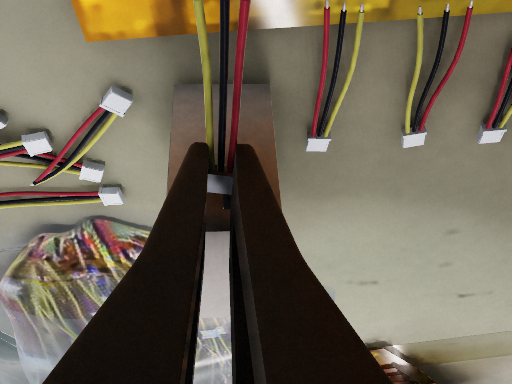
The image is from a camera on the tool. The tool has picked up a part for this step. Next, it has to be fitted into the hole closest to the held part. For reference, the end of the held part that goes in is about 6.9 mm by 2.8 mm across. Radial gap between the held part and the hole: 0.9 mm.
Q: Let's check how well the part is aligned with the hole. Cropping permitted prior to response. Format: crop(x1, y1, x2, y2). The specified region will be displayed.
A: crop(140, 80, 330, 270)
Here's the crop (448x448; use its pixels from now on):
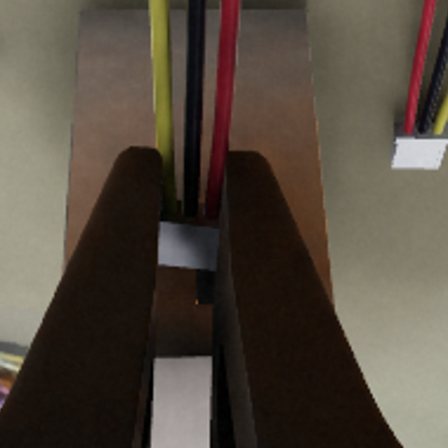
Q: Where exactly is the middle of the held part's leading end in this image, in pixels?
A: (187, 257)
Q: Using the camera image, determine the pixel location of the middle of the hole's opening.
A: (241, 283)
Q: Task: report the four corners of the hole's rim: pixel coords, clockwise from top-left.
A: (194, 264), (287, 262), (290, 303), (195, 304)
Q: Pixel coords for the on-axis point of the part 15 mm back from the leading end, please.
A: (195, 143)
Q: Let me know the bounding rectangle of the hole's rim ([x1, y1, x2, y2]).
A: [194, 262, 290, 304]
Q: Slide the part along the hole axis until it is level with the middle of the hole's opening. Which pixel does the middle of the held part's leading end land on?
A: (188, 295)
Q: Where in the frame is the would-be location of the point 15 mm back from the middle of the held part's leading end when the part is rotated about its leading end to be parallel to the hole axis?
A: (182, 143)
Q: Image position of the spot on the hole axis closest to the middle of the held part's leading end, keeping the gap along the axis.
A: (242, 245)
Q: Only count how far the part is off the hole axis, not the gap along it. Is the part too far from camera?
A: No
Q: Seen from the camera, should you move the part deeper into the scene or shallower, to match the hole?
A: Deeper
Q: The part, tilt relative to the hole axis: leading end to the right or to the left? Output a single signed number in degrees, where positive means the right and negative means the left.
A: -4
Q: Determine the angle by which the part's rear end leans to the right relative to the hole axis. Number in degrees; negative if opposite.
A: 4
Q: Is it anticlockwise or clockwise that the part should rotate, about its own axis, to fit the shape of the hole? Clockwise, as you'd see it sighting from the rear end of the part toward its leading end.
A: anticlockwise
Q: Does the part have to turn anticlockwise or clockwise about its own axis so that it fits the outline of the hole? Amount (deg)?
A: 7 degrees anticlockwise
